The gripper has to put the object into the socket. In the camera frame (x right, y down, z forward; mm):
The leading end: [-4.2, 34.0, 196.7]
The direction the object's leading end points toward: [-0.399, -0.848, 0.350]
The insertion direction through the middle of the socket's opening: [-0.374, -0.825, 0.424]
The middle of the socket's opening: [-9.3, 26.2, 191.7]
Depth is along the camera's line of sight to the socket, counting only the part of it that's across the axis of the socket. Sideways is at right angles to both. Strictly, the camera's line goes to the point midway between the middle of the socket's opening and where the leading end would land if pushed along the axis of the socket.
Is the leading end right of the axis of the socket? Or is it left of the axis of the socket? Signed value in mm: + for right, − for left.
2.3
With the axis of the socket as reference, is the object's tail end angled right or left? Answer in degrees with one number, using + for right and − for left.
1
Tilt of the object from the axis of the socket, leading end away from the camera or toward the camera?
Toward
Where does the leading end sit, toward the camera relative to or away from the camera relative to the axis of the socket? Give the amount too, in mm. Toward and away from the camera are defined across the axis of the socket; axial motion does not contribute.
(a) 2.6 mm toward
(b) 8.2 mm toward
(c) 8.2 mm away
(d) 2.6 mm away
c
